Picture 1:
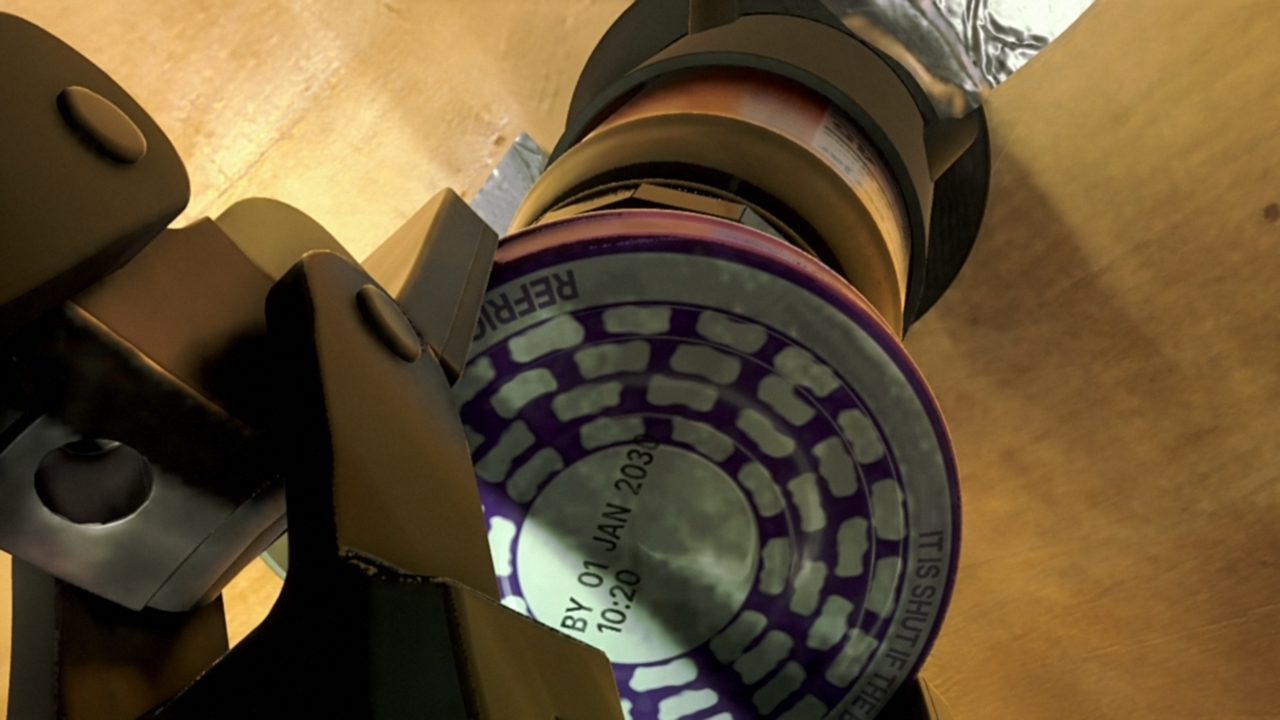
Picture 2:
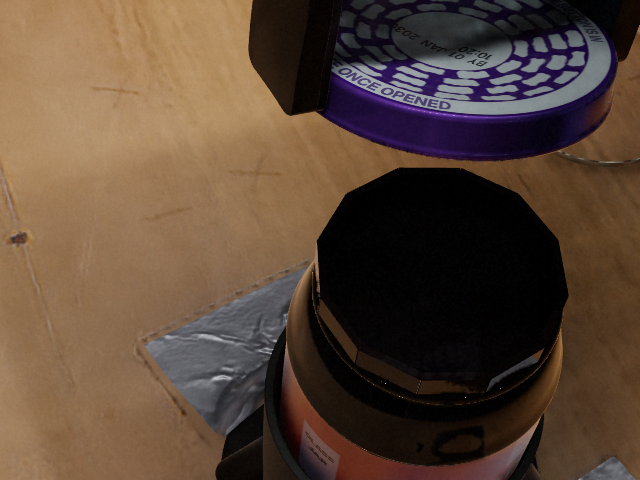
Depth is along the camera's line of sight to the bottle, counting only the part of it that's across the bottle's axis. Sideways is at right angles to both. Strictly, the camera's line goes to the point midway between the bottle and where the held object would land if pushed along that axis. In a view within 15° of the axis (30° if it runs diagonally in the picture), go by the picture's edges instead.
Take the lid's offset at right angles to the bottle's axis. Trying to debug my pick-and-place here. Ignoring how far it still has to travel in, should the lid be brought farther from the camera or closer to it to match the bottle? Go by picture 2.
Closer

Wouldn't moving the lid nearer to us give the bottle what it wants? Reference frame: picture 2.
Yes

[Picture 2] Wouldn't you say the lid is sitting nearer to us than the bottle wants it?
No

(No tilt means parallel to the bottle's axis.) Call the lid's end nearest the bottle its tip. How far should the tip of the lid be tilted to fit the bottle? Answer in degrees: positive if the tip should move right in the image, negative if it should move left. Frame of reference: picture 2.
-4°

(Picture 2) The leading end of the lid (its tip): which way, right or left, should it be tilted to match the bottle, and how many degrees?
Left, 4°

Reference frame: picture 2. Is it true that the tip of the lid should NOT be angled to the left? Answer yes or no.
no

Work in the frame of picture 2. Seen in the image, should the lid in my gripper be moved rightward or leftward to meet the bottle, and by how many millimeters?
Rightward, 10.1 mm

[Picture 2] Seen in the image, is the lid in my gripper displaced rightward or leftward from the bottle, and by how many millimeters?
Leftward, 10.1 mm

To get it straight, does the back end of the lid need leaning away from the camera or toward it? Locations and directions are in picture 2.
Toward the camera

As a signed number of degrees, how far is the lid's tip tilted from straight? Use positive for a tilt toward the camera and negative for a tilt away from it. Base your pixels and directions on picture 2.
+20°

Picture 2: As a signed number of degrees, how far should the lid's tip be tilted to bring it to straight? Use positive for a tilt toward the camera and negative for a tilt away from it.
-20°
